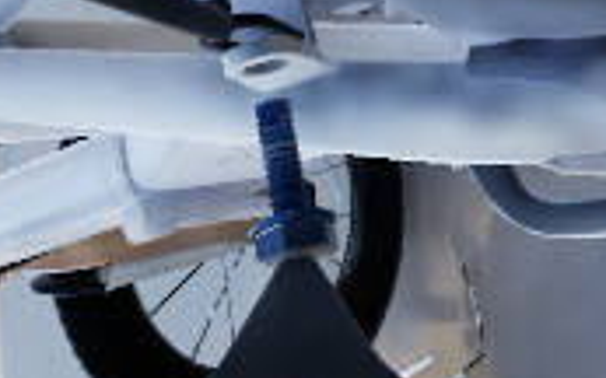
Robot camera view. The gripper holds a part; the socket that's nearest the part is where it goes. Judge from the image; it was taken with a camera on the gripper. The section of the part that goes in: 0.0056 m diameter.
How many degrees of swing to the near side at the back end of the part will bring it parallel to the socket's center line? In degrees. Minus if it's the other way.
-8
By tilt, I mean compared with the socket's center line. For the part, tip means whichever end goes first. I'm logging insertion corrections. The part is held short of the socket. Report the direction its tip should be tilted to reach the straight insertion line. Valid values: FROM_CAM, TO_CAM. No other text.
TO_CAM
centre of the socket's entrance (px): [265, 67]
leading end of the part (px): [271, 106]
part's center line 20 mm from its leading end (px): [296, 243]
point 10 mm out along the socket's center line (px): [278, 131]
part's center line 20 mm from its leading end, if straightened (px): [300, 246]
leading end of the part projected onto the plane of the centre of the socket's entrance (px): [263, 66]
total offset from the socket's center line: 0.5 mm
